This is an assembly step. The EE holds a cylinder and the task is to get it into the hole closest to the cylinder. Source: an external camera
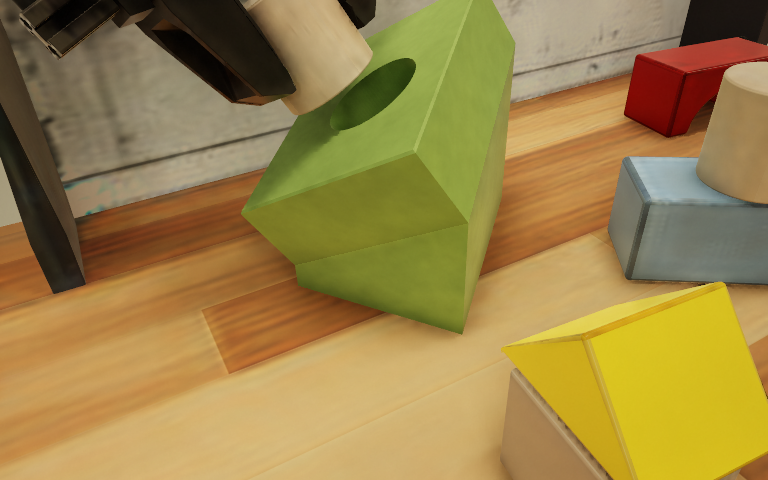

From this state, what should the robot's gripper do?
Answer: Tilt the cylinder's tail end 4 deg towards the camera, pivoting on its leading end. Shift the cylinder 6.9 mm right and 5.4 mm towards the camera. Then push it straight in.
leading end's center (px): (332, 83)
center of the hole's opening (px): (371, 93)
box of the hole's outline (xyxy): [330, 58, 415, 130]
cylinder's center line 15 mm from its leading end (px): (298, 38)
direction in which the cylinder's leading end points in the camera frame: [0.56, 0.68, 0.47]
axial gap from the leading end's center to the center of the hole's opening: 7.6 mm
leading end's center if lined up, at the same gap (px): (355, 72)
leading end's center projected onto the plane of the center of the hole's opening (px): (348, 103)
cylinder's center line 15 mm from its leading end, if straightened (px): (298, 39)
